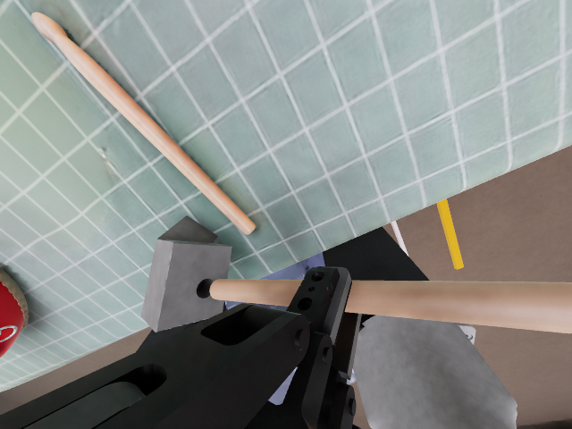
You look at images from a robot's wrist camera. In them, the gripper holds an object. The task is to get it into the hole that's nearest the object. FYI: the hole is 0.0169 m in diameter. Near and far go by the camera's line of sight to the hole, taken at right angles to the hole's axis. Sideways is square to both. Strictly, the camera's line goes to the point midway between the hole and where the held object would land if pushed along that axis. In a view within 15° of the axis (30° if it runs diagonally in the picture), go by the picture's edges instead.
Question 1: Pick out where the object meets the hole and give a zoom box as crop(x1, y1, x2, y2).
crop(180, 240, 280, 340)
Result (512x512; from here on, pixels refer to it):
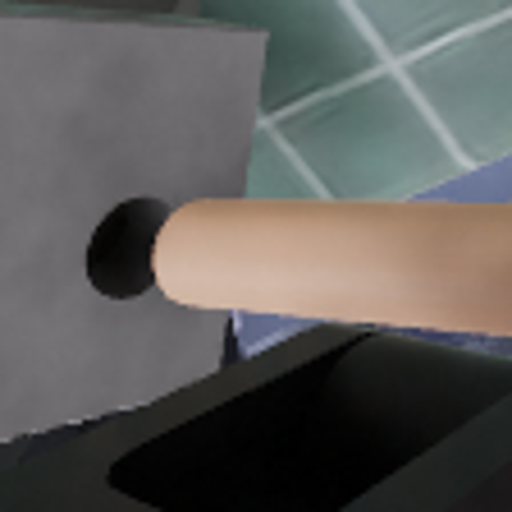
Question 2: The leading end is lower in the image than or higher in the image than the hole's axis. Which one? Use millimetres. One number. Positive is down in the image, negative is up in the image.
-3
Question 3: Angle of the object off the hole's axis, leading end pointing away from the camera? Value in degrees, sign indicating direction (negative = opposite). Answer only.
-1
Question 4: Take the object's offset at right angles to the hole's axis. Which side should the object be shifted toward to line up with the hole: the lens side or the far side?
the far side
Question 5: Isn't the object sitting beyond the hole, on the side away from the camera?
No
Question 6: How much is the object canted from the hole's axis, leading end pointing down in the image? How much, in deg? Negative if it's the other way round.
12
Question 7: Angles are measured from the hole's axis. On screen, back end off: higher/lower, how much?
Higher, 12°
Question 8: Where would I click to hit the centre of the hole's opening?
(134, 247)
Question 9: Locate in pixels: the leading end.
(186, 250)
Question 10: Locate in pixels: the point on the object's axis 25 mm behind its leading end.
(295, 256)
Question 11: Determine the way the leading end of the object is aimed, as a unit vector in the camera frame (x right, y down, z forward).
[-0.84, 0.17, 0.51]
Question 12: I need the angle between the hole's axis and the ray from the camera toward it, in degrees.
33
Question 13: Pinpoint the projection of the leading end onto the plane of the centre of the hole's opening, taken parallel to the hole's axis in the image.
(132, 227)
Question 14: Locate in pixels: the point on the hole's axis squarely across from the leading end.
(188, 271)
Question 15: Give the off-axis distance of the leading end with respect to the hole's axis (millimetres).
4
